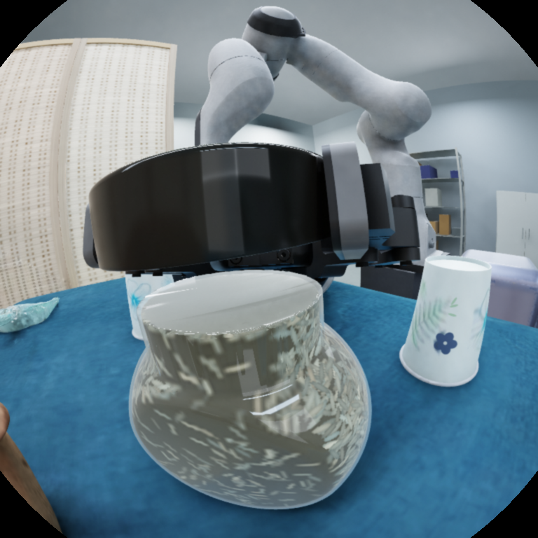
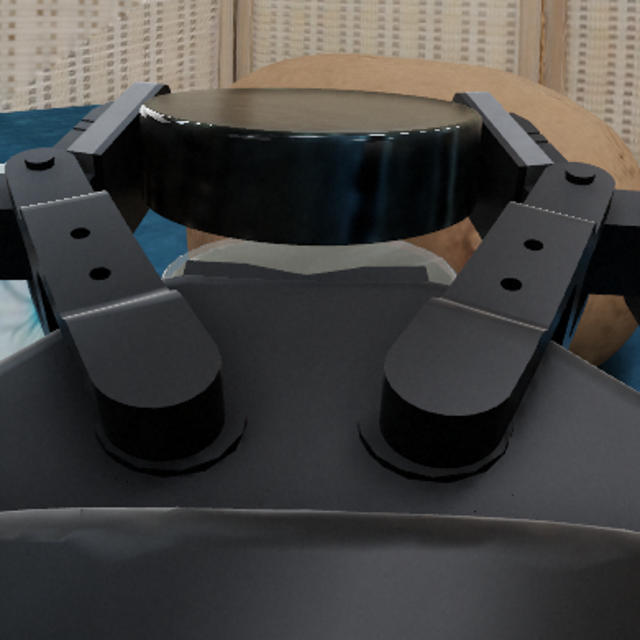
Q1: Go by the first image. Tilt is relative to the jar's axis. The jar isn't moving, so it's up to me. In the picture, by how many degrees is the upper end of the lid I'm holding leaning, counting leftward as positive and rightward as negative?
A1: 2°

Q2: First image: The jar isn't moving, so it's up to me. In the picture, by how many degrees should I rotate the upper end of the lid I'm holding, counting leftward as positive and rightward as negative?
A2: -2°

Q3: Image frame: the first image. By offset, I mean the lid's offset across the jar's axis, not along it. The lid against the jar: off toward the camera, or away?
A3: toward the camera

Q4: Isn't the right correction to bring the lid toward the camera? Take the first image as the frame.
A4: No

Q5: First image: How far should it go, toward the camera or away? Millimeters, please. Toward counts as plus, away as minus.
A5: -3.9 mm

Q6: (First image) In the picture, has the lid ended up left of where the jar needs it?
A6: Yes

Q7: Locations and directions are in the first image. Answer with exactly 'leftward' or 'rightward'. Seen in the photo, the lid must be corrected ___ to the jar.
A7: rightward
